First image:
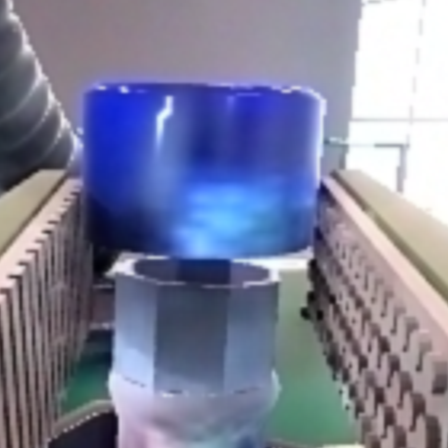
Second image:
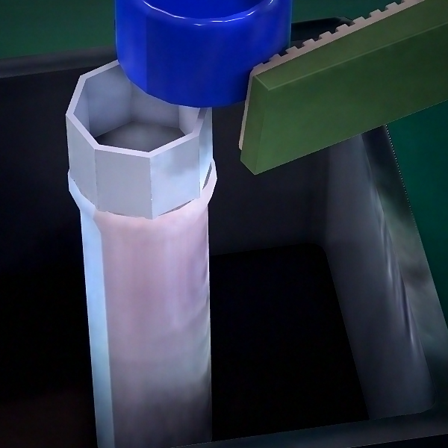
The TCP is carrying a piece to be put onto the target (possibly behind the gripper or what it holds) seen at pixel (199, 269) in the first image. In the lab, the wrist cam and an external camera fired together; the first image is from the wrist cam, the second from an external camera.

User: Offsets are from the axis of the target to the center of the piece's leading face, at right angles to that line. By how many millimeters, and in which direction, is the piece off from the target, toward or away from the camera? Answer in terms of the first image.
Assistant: 15.2 mm toward the camera
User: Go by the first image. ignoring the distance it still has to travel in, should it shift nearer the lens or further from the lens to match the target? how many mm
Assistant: further from the lens, 15.2 mm
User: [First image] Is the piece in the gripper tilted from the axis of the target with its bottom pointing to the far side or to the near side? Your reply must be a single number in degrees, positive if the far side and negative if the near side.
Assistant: 1
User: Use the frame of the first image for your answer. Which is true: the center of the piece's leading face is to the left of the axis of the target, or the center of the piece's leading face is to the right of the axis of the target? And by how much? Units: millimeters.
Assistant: left, 0.6 mm
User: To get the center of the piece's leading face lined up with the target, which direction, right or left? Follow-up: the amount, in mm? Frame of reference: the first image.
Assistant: right, 0.6 mm
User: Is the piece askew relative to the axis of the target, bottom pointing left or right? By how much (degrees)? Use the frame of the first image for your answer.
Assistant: right, 1 degree
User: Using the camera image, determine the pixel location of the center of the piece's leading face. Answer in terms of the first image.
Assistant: (197, 237)
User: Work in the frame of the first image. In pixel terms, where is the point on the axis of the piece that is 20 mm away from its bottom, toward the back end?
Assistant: (202, 98)
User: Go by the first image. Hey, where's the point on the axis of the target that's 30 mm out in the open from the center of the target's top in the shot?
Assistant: (209, 86)
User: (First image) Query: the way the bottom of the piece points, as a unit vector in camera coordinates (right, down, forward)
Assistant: [-0.03, 0.97, 0.26]
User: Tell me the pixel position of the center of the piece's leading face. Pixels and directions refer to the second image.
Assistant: (202, 46)
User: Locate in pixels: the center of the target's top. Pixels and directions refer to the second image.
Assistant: (138, 105)
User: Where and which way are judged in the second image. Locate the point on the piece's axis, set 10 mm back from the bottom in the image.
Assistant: (203, 8)
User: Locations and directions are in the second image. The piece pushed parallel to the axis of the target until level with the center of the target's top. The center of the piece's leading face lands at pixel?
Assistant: (203, 74)
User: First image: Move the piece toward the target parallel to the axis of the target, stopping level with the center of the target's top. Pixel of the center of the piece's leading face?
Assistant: (195, 288)
